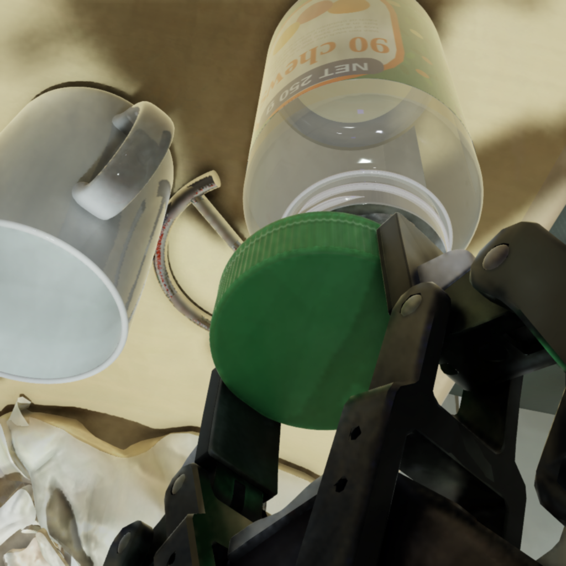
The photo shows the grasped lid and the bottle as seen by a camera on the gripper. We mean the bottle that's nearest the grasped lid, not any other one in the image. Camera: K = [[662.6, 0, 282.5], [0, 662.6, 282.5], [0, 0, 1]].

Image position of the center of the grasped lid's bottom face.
[323, 306]
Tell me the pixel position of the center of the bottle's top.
[364, 271]
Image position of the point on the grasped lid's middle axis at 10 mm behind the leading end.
[323, 327]
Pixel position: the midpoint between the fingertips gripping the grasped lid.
[325, 308]
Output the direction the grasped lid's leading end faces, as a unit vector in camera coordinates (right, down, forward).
[0.05, -0.54, 0.84]
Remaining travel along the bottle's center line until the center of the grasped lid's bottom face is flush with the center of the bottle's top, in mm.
17.2 mm
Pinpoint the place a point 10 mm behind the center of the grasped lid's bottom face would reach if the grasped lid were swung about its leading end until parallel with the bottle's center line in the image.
[323, 332]
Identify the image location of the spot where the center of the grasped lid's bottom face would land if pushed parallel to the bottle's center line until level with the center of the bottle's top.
[324, 266]
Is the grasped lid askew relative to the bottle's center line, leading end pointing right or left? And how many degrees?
Left, 1°
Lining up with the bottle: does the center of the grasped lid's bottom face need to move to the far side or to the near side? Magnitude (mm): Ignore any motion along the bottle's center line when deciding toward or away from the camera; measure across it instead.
Far side, 2.4 mm
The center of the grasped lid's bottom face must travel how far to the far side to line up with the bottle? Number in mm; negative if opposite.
2.4
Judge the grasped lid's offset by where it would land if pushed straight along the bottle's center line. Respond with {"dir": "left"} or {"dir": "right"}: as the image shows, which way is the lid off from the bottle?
{"dir": "left"}
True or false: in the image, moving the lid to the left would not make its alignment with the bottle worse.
False
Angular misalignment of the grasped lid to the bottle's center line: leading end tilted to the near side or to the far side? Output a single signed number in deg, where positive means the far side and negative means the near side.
8
